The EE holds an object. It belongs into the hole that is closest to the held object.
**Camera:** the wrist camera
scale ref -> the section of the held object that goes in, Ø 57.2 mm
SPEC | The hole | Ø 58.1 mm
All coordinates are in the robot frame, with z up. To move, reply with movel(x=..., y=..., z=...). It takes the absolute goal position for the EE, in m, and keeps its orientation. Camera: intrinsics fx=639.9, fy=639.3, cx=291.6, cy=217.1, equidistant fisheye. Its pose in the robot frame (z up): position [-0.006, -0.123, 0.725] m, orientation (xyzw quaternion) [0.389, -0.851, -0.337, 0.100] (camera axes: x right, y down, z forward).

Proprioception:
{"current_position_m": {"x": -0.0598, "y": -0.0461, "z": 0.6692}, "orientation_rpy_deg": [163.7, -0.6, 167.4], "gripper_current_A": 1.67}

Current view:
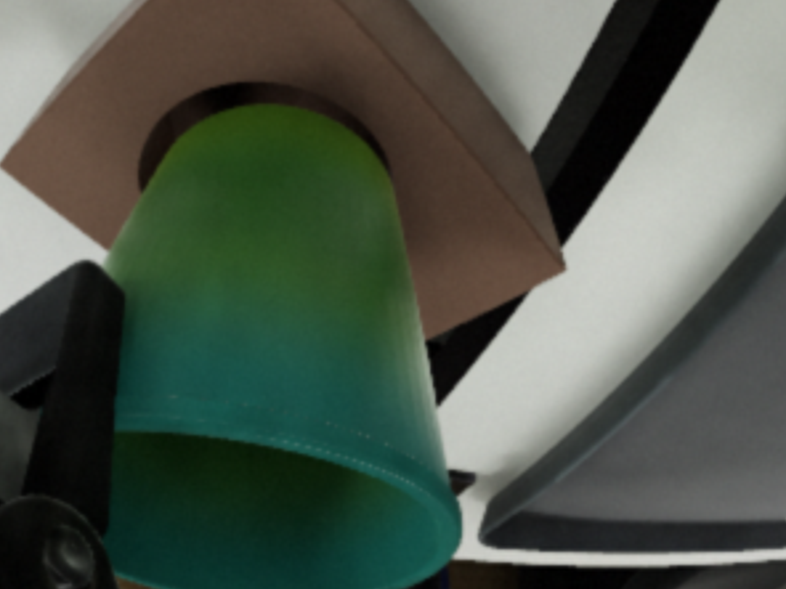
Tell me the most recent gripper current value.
1.67 A

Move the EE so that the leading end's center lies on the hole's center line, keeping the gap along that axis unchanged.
movel(x=-0.0584, y=-0.0436, z=0.6692)
